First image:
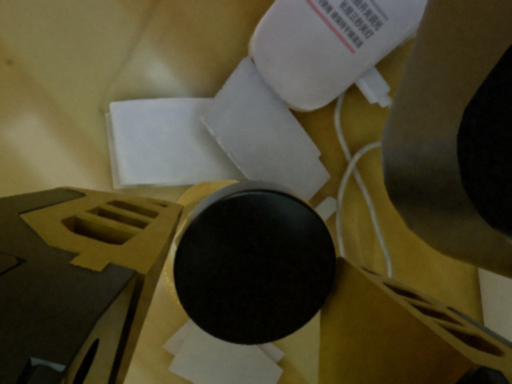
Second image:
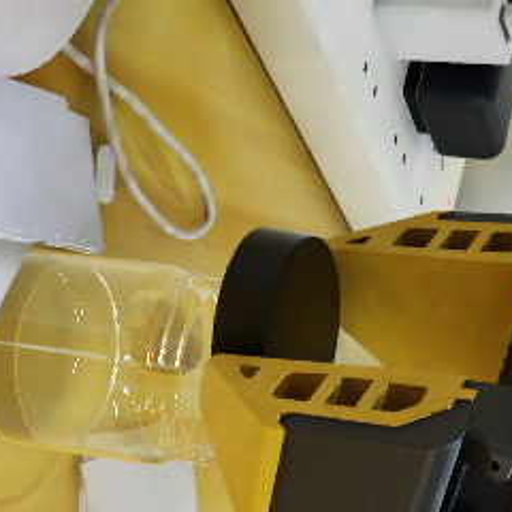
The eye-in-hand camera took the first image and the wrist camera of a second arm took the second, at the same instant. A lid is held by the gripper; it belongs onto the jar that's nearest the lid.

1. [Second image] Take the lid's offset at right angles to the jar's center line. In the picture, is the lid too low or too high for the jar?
It's too high in the picture.
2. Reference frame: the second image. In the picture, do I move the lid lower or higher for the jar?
Move it lower in the picture.
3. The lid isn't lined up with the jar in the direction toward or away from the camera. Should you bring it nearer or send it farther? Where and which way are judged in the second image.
Farther
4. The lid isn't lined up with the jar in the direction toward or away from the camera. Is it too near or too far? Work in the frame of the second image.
Too near
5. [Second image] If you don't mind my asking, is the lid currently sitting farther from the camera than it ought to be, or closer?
closer
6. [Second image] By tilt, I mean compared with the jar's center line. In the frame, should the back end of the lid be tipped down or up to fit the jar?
up
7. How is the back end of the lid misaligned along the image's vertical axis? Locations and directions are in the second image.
Tilted down
